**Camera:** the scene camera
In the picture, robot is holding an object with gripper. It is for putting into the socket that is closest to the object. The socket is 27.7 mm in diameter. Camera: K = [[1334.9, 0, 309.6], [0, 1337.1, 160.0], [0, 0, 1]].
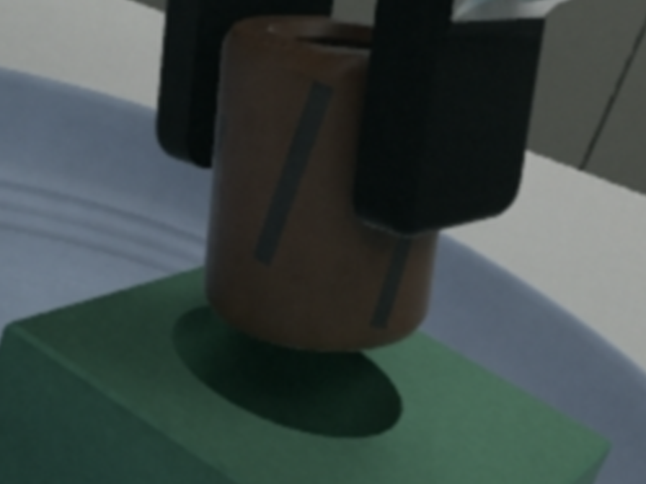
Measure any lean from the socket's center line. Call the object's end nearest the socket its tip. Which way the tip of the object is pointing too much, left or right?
It points too much to the right.
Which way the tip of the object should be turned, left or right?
It should be turned to the left.
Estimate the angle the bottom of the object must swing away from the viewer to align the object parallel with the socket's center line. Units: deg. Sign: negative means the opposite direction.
1
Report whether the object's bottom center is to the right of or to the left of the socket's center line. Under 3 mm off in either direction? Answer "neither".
neither
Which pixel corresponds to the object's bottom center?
[314, 310]
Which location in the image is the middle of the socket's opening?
[288, 366]
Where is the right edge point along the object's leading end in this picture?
[424, 326]
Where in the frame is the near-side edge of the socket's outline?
[267, 420]
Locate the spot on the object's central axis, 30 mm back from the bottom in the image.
[341, 49]
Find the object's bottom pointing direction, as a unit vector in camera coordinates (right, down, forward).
[-0.10, 0.96, 0.25]
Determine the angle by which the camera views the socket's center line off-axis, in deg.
65°
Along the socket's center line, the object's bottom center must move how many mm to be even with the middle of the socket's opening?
7.0 mm
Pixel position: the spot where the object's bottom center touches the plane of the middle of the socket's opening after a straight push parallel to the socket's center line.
[293, 362]
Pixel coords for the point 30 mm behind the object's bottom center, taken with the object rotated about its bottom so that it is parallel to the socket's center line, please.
[409, 67]
